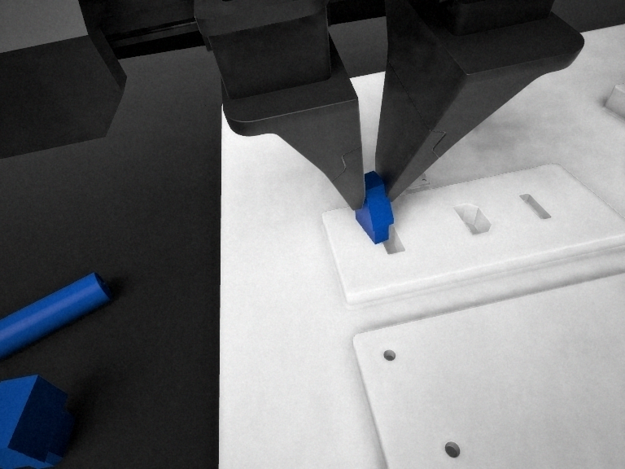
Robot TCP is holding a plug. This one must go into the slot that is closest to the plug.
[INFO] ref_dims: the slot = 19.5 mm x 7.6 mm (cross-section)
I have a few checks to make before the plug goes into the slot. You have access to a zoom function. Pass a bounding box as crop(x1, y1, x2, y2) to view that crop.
crop(310, 170, 430, 290)
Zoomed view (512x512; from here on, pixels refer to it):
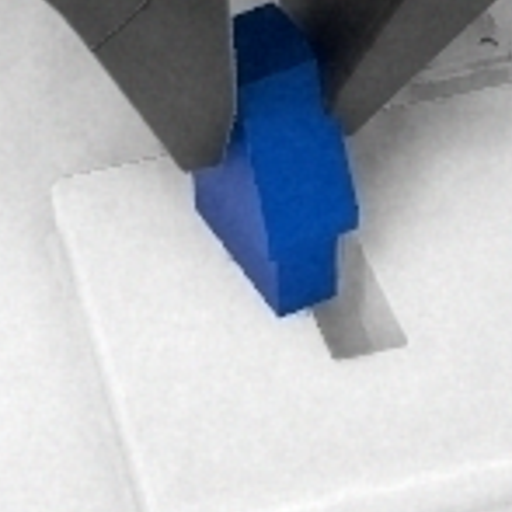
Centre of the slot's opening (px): (339, 281)
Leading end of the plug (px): (263, 250)
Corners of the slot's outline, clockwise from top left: (273, 224), (344, 209), (410, 343), (333, 360)
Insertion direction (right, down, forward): [0.12, 0.70, 0.70]
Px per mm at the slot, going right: 10.3
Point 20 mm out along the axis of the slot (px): (344, 126)
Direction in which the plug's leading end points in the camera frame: [0.14, 0.70, 0.70]
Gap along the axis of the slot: 0 mm
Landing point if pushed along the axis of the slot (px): (263, 253)
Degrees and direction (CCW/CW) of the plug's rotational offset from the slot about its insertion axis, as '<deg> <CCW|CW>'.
11.7 CCW
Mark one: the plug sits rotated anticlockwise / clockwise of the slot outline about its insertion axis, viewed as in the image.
anticlockwise
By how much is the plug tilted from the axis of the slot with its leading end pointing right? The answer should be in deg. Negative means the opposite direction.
1.0
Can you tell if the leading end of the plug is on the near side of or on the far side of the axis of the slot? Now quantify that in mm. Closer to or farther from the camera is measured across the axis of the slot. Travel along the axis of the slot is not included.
4 mm to the far side
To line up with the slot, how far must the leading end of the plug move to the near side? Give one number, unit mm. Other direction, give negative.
4
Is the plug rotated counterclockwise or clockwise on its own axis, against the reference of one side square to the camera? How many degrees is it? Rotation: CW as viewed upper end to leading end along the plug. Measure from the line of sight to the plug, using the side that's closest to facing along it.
26.5° counterclockwise
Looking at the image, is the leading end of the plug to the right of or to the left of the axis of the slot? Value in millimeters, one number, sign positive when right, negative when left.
-8
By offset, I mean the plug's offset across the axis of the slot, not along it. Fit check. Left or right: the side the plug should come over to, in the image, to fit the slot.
Right
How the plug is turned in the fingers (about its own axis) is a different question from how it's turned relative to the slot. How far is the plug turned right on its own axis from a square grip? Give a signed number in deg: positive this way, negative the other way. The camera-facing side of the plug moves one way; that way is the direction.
12.1
